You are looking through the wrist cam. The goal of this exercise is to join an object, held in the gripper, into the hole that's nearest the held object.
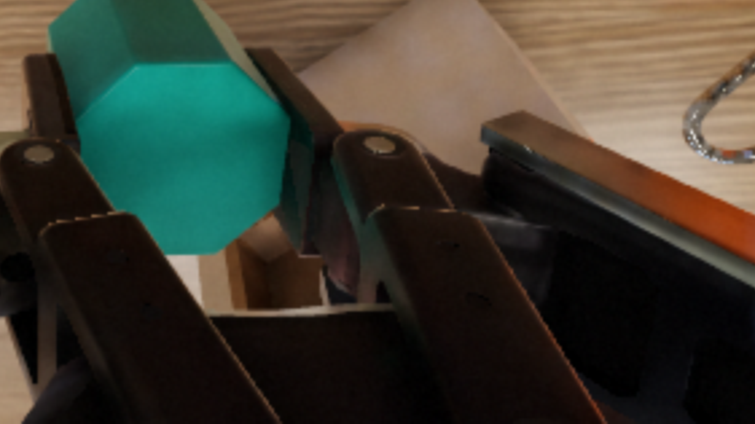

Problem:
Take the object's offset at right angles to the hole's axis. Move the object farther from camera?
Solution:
No
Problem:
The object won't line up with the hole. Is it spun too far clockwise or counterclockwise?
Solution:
It's spun 11° too far counterclockwise.
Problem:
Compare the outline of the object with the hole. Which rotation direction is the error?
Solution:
Counterclockwise
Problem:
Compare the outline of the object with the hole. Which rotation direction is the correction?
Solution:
Clockwise
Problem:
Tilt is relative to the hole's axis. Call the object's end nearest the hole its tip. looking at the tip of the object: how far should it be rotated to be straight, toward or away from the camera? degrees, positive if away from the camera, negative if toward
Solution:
-2°
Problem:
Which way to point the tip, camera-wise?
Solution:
Toward the camera.
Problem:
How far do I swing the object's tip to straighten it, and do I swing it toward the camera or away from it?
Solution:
2°, toward the camera
